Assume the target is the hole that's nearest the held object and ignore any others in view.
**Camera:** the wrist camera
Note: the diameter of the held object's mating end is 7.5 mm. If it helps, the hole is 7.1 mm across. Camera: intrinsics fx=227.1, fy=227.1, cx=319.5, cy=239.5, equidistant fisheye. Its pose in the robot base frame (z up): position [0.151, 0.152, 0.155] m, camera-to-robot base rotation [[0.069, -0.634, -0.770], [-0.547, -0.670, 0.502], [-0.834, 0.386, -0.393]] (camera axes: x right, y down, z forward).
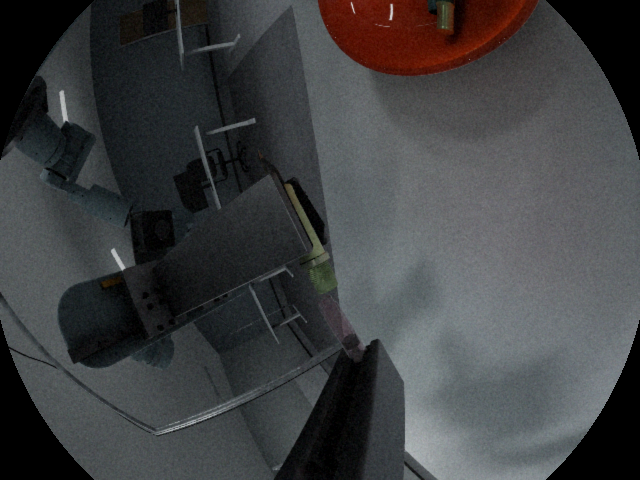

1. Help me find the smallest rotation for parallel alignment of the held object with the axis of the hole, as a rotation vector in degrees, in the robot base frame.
[-4, 3, 1]

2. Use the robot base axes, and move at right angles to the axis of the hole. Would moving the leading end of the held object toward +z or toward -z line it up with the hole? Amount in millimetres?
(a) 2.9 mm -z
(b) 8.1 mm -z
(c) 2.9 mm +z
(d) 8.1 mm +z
a

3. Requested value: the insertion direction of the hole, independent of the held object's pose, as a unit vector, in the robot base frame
[0.53, 0.85, 0.01]

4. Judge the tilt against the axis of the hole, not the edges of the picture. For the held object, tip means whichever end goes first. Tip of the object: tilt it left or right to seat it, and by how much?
Right by 4°

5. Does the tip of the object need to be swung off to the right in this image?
Yes.

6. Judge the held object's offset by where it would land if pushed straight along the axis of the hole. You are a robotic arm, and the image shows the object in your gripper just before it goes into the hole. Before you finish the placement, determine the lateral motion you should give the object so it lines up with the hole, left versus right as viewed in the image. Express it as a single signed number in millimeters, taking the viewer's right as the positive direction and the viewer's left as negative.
+3.1 mm

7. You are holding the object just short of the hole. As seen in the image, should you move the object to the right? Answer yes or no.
Yes

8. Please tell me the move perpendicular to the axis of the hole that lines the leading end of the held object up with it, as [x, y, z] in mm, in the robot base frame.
[1.0, -0.6, -2.9]

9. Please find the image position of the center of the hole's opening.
x=328, y=289

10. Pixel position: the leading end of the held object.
x=323, y=298

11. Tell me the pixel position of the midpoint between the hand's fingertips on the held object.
x=373, y=368

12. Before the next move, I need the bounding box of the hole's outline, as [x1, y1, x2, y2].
[319, 284, 337, 293]

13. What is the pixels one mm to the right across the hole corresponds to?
2.7

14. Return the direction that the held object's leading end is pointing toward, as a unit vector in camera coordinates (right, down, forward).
[-0.50, -0.86, -0.05]

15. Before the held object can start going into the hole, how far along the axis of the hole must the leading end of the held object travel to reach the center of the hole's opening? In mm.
2.6 mm

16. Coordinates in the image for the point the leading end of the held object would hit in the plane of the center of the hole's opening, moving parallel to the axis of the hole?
x=320, y=292
